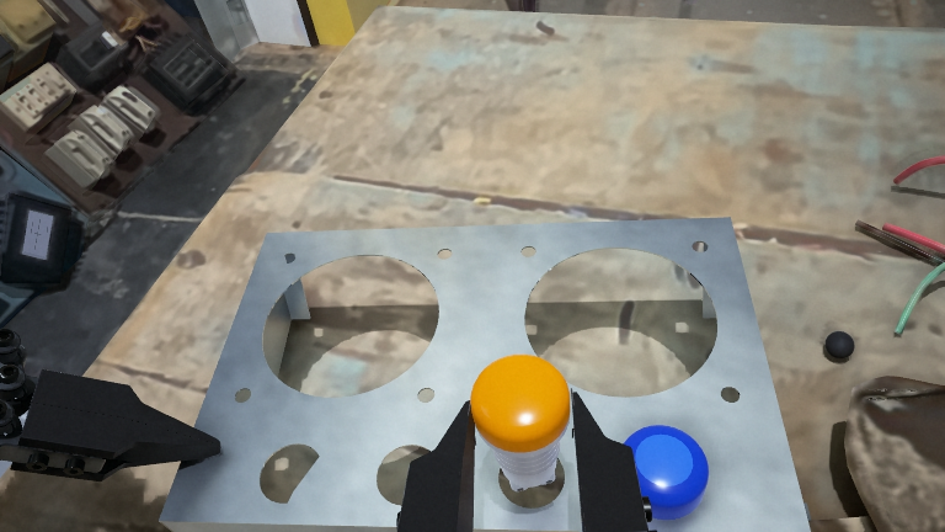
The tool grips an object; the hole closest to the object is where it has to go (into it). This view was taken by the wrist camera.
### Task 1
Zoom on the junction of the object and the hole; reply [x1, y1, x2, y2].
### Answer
[450, 372, 610, 532]
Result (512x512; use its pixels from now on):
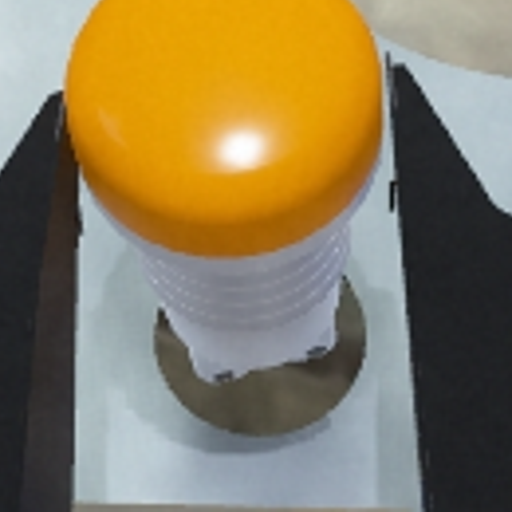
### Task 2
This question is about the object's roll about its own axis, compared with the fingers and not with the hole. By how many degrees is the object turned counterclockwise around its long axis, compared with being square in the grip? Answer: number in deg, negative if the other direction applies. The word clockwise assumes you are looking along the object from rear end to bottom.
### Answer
13
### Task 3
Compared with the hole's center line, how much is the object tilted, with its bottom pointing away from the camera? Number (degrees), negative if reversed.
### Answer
0
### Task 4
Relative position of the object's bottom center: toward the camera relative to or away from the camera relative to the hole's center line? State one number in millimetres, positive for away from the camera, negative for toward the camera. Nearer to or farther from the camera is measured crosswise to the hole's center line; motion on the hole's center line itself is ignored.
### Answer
-0.2
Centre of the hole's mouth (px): (259, 333)
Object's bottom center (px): (255, 323)
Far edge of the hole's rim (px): (247, 236)
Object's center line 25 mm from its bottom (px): (238, 202)
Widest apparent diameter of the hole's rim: 213 px
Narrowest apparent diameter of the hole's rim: 200 px
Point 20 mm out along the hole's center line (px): (248, 237)
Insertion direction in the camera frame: [0.12, 0.67, 0.73]
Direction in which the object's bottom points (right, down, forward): [0.12, 0.66, 0.74]
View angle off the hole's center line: 26 deg
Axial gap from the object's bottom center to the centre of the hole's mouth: 2.6 mm
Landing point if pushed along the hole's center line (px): (256, 335)
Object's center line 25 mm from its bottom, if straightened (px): (240, 200)
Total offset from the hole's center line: 0.3 mm
